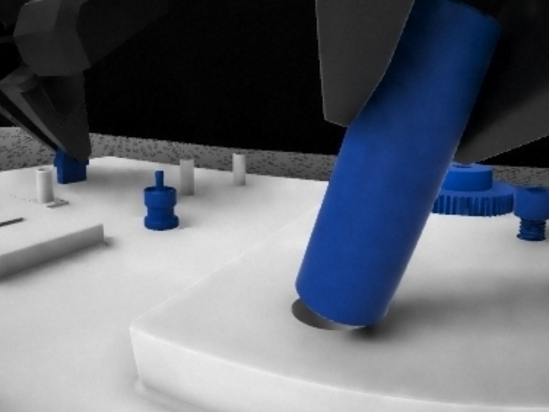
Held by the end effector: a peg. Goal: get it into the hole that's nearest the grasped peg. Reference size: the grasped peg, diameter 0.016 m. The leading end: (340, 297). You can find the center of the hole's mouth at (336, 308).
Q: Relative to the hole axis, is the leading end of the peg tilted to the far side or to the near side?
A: Far side

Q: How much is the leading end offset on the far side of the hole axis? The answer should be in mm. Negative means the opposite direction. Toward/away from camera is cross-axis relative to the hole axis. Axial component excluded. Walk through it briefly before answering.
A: Leading end at (340, 297), hole at (336, 308)
Gap along the axis ≈ 6.4 mm
Pushed straight in, it lands at (340, 329)
Its miss has a component of 21.4 px to the near side
Scale that way ≈ 2.56 px/mm
Offset = 21.4 / 2.56 = 8.4 mm
=> -8.4

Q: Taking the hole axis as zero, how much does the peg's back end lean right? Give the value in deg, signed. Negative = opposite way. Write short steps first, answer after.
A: Leading end at (340, 297)
30 mm back along its center line: (404, 131)
If it were straight, that would be at (345, 116)
The difference has a component of 57.4 px right
At about 6.66 px/mm, that's 57.4 / 6.66 = 8.6 mm
Its back end leans asin(8.6 / 30) = 17° that way, so its leading end points left
=> 17

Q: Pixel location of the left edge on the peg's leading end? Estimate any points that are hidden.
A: (294, 284)

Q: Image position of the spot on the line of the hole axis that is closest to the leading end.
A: (337, 277)

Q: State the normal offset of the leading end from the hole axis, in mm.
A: 8.4
